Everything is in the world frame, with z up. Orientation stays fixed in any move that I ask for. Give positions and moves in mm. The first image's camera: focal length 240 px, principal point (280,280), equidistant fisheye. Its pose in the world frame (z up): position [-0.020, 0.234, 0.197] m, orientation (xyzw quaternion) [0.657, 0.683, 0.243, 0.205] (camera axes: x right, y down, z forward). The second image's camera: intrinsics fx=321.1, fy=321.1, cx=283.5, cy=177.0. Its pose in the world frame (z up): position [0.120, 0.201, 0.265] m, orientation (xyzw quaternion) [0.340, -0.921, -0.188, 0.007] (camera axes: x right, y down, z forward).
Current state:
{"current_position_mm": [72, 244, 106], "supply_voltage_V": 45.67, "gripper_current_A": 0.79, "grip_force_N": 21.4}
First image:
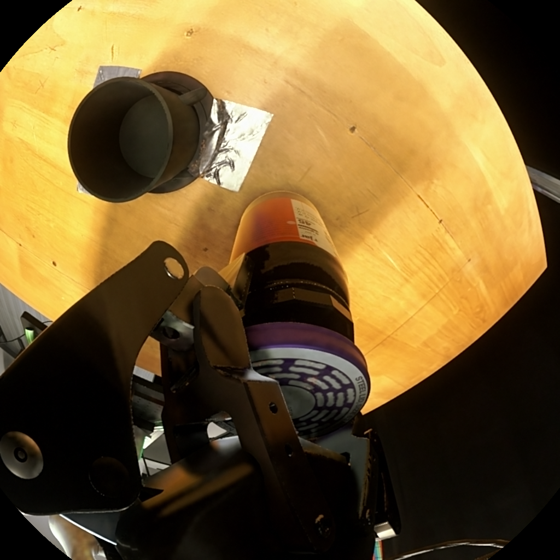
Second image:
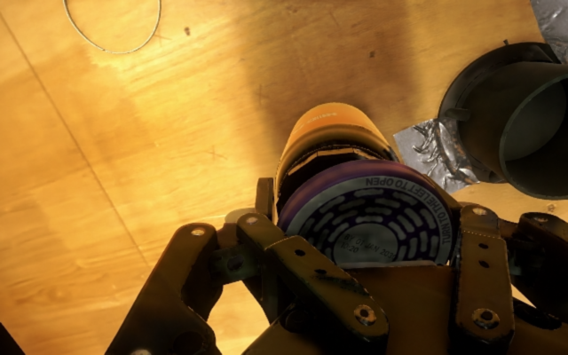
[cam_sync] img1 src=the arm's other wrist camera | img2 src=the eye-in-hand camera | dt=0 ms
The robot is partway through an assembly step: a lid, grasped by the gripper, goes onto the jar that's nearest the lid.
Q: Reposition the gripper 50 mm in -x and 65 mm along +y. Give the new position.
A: [22, 309, 106]

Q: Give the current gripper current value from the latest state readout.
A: 0.79 A

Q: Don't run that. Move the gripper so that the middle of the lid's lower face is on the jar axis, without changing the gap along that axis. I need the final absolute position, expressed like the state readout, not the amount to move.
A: [76, 249, 106]
